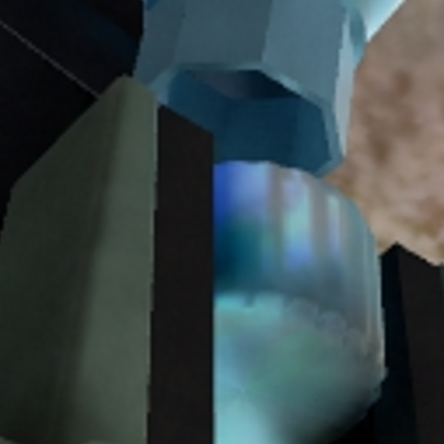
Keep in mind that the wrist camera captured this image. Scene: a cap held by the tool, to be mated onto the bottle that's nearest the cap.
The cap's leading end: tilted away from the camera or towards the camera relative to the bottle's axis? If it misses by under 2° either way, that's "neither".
away
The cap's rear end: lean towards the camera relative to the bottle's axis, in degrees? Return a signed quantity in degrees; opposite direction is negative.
6.5
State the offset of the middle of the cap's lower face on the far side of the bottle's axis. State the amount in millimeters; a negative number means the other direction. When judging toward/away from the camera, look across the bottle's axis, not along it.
5.9
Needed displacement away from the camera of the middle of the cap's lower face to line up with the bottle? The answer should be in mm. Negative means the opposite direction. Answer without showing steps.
-5.9
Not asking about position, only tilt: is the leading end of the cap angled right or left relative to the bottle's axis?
left
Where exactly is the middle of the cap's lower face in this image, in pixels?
(242, 255)
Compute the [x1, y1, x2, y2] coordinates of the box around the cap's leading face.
[106, 158, 377, 339]
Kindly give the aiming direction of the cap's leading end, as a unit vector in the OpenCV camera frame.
[-0.04, -0.76, 0.64]
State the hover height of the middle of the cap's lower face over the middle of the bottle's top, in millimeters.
13.0 mm
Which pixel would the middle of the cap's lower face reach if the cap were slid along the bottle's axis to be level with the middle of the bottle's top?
(256, 170)
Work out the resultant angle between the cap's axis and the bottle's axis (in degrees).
9.5°
